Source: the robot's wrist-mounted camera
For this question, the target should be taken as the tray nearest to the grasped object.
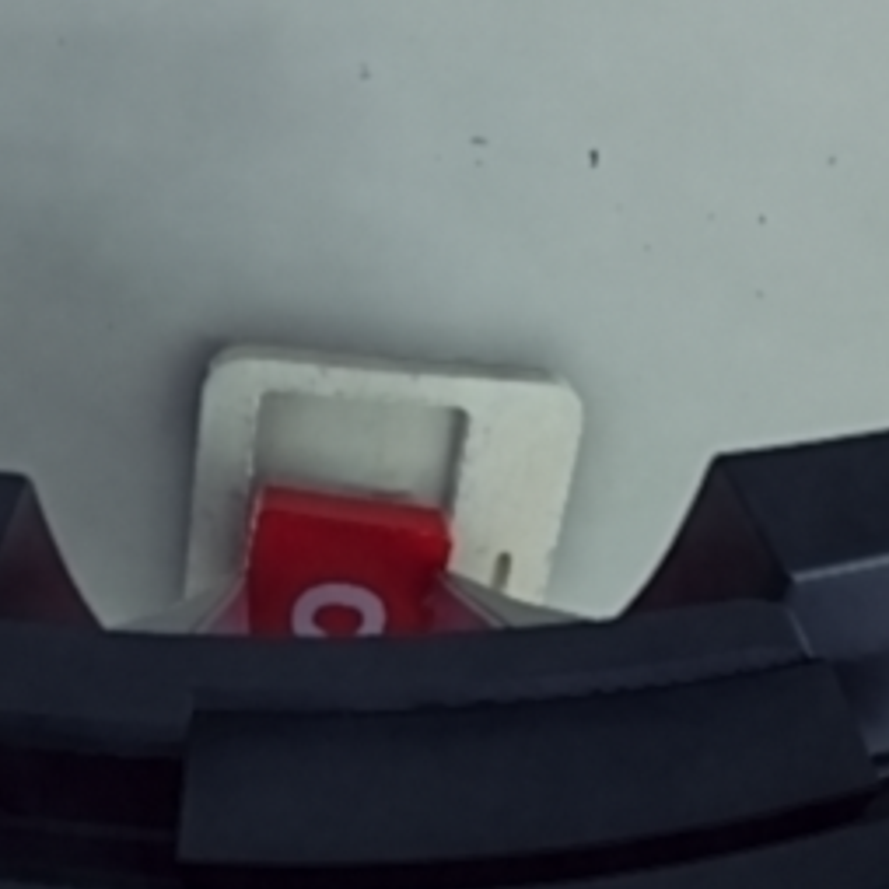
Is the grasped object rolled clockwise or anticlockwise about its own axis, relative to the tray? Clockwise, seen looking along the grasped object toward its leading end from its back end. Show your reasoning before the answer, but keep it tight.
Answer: Across its leading end, its midline runs from [245, 562] to [430, 586]
Matched to the tray, that would run from [245, 566] to [431, 582]
So it's rolled about 3° clockwise
So: clockwise
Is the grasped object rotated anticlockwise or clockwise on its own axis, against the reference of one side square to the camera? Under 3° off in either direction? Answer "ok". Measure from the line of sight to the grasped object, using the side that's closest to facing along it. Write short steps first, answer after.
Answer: Across its leading end, its midline runs from [245, 562] to [430, 586]
Square to the camera, that would run from [244, 578] to [432, 570]
So it's rolled about 12° clockwise
So: clockwise
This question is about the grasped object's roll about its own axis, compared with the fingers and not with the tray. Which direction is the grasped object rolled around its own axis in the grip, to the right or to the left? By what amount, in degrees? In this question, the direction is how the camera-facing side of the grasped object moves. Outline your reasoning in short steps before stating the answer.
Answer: Across its leading end, its midline runs from [245, 562] to [430, 586]
Square in the fingers, that would run from [244, 576] to [432, 573]
So it's rolled about 11° to the right
So: right, 11°
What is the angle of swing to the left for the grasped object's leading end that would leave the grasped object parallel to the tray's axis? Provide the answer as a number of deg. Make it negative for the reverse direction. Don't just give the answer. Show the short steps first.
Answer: Leading end at [338, 575]
10 mm back along its center line: [340, 607]
If it were straight, that would be at [340, 608]
The difference has a component of 0.0 px to the right
At about 6.31 px/mm, that's 0.0 / 6.31 = 0.0 mm
Its back end leans asin(0.0 / 10) = 0° that way
So: 0
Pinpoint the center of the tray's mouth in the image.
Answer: [339, 581]
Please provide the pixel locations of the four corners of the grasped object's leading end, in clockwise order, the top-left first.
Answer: [260, 481], [450, 507], [410, 658], [232, 635]
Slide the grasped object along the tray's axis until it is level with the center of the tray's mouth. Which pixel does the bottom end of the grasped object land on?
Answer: [338, 574]
